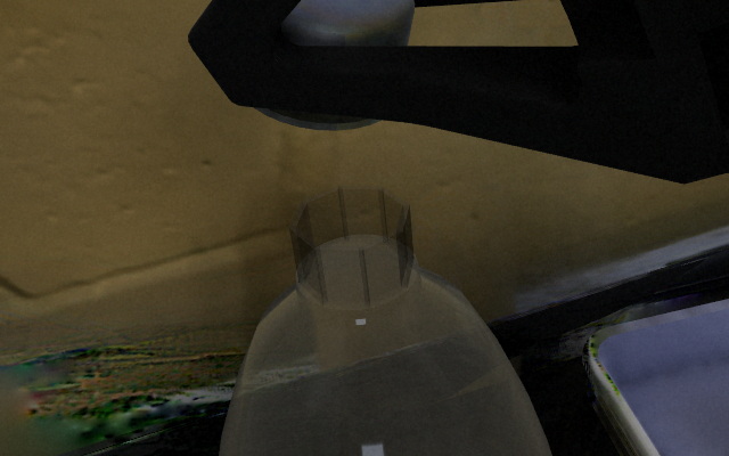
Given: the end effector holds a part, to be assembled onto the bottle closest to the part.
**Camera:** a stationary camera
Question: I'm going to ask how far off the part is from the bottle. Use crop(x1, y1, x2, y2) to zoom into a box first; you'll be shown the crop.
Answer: crop(80, 0, 510, 430)
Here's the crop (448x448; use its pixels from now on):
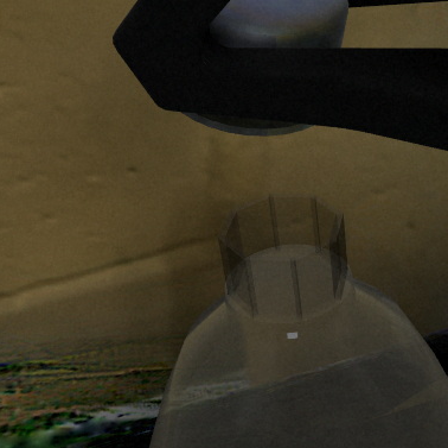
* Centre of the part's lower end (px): [250, 77]
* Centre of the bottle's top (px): [281, 225]
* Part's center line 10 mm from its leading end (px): [255, 28]
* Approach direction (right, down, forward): [0.10, 0.82, 0.57]
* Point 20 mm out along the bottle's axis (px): [269, 137]
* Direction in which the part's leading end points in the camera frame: [-0.13, 0.70, 0.70]
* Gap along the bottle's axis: 33.6 mm
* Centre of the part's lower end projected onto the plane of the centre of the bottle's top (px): [271, 234]
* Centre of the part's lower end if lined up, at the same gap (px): [261, 70]
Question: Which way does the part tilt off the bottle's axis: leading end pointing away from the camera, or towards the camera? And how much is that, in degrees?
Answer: Away, 11.4°
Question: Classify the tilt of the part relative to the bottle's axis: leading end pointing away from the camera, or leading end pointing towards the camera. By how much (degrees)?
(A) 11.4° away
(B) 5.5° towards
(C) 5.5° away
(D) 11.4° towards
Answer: A
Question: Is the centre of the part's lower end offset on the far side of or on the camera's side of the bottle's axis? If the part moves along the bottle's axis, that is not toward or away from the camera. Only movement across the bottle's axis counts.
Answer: Camera's side
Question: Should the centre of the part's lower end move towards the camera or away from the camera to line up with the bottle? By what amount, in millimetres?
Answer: Away, 2.7 mm
